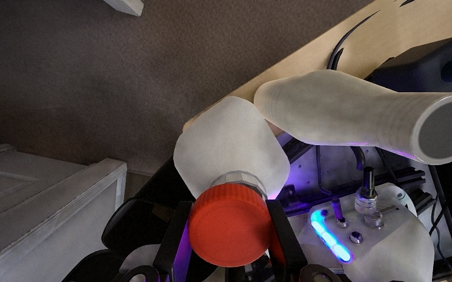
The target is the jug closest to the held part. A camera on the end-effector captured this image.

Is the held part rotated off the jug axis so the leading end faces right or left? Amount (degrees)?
1 degree right
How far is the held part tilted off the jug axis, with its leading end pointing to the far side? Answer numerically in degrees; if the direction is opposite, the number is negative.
0
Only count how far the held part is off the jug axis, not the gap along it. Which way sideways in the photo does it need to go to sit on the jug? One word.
right
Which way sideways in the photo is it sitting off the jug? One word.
left
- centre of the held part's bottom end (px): x=229, y=216
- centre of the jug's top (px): x=238, y=208
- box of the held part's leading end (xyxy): [192, 182, 267, 246]
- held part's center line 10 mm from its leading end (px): x=229, y=230
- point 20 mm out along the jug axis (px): x=242, y=236
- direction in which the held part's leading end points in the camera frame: [0.01, -0.27, 0.96]
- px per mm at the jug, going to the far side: 1.5
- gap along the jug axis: 5.8 mm
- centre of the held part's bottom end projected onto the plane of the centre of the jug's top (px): x=229, y=208
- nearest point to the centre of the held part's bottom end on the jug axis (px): x=239, y=215
